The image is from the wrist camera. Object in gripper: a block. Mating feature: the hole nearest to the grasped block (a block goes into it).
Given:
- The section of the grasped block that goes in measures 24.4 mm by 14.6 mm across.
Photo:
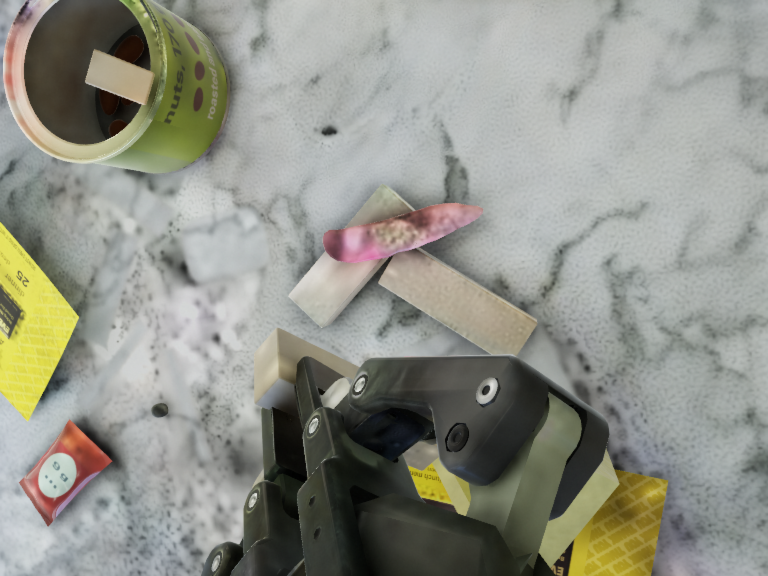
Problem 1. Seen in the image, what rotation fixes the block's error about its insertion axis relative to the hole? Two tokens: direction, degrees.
anticlockwise 14

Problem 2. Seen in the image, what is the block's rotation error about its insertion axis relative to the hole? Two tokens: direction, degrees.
clockwise 14

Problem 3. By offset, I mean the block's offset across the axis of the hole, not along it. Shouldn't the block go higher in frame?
No

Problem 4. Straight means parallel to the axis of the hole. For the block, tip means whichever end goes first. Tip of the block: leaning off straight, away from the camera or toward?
Away

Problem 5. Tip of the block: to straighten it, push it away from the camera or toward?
Toward

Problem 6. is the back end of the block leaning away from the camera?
no

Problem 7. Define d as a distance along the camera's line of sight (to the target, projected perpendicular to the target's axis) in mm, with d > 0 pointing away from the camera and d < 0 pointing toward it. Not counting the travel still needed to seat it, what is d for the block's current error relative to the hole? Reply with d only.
-1.7

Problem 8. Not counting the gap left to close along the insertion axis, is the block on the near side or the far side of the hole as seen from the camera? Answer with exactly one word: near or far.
near

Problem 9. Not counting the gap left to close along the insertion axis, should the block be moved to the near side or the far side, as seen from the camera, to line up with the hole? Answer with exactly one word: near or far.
far
